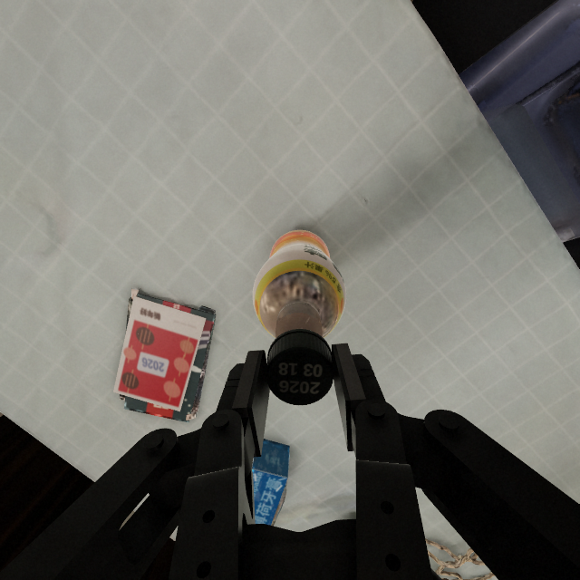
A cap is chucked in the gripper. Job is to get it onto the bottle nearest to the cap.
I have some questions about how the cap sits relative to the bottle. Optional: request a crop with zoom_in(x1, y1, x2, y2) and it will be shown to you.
zoom_in(220, 290, 340, 410)
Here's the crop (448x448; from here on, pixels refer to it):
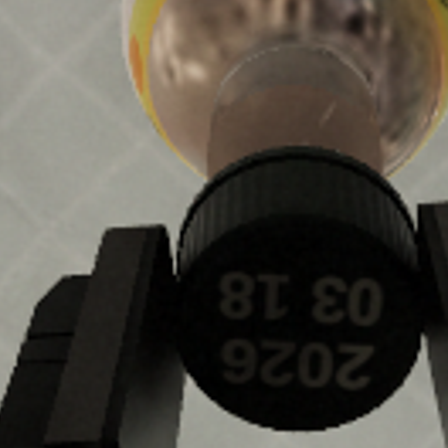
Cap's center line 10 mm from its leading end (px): (298, 298)
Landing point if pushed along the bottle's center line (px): (297, 187)
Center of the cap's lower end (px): (298, 254)
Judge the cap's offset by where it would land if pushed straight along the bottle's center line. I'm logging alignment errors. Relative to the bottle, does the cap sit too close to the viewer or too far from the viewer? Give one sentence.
It sits too far from the viewer.
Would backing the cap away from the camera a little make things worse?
Yes
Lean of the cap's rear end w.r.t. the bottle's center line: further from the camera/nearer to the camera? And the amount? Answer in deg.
1 deg further
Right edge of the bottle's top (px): (383, 166)
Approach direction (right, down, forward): [0.03, -0.30, 0.95]
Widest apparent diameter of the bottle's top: 177 px
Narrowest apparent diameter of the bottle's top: 159 px
